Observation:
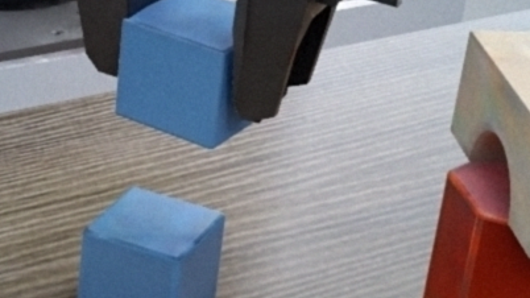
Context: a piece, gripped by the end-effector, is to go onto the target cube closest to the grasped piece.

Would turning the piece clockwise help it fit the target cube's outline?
No.
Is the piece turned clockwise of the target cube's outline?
Yes.
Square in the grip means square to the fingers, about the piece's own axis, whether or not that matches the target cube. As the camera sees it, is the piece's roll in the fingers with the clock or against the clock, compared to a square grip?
with the clock
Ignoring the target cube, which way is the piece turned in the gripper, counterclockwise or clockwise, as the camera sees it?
It's turned clockwise in the gripper.
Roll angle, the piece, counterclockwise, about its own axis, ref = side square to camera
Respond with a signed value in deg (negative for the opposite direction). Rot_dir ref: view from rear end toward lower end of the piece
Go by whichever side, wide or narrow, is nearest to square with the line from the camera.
-30
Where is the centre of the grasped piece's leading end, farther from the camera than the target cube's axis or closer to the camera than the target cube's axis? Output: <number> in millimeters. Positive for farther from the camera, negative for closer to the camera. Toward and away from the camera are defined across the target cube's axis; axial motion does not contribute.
-2.5
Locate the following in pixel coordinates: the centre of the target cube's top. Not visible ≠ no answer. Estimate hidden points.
(155, 221)
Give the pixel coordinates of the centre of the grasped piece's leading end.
(193, 113)
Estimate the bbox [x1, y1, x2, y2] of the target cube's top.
[80, 183, 227, 261]
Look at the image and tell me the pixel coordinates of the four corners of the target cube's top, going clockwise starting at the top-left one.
(80, 229), (132, 183), (227, 212), (180, 261)
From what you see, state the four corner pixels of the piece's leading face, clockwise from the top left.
(112, 114), (177, 77), (272, 112), (211, 152)
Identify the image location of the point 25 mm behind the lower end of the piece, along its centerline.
(203, 24)
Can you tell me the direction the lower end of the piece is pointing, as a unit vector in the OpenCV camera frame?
[-0.11, 0.88, 0.47]
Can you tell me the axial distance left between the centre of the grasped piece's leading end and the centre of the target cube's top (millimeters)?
34.2 mm
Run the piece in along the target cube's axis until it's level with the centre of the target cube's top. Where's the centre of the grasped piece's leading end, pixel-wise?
(180, 228)
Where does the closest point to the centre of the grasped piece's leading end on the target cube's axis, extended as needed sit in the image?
(167, 106)
